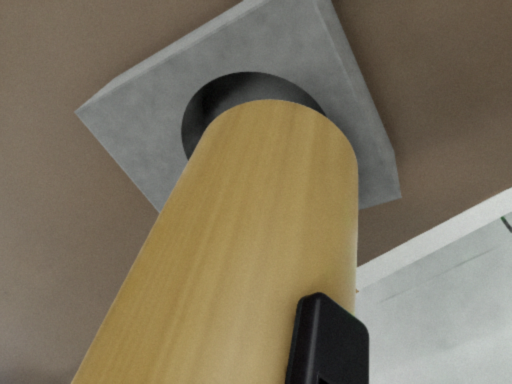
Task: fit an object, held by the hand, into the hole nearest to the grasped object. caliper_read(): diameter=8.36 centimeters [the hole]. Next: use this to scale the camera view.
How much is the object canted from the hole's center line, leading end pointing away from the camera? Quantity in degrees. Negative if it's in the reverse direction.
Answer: -3.2
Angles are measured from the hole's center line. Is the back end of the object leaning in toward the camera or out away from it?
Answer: away
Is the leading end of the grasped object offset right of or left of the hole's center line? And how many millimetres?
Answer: 13.6 mm right
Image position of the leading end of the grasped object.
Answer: [275, 169]
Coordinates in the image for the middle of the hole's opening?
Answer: [255, 147]
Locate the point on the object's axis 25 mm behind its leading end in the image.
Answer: [267, 202]
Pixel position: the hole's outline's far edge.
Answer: [239, 204]
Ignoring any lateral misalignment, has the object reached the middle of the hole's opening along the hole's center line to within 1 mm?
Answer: No
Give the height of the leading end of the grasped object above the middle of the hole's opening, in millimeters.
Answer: 14.9
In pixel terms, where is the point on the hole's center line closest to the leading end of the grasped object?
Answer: [249, 163]
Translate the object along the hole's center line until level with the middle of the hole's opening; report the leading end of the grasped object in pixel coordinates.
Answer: [279, 153]
